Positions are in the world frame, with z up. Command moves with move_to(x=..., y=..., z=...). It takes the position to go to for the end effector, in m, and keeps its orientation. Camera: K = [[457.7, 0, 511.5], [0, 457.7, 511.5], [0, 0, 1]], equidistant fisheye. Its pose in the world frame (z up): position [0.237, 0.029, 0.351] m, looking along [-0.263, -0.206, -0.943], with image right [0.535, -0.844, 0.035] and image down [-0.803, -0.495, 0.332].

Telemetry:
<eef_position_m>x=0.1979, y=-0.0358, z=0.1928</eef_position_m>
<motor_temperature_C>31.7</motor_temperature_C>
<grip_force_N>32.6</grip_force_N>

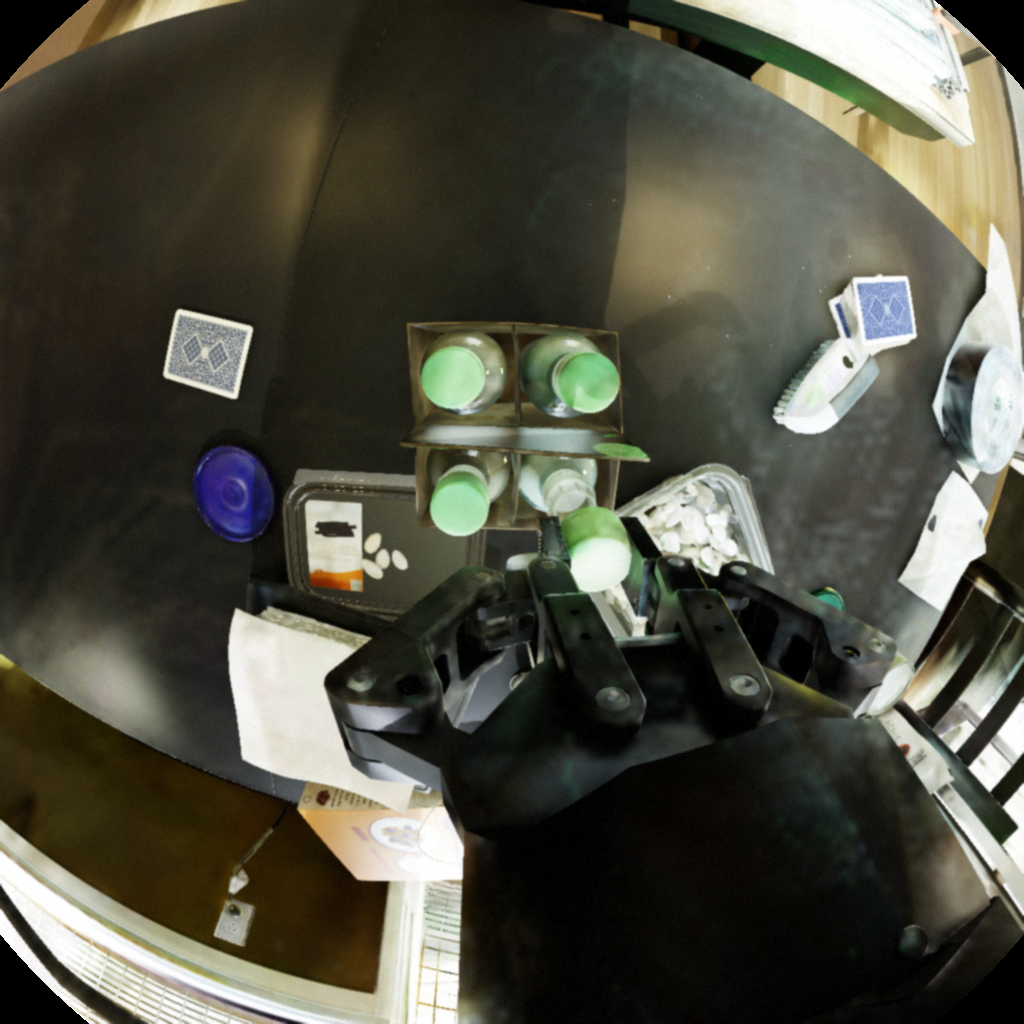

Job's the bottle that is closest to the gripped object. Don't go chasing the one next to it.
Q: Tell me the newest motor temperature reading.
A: 31.7 C

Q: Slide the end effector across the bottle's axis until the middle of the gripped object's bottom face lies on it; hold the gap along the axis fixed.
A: move_to(x=0.1956, y=-0.0379, z=0.1928)
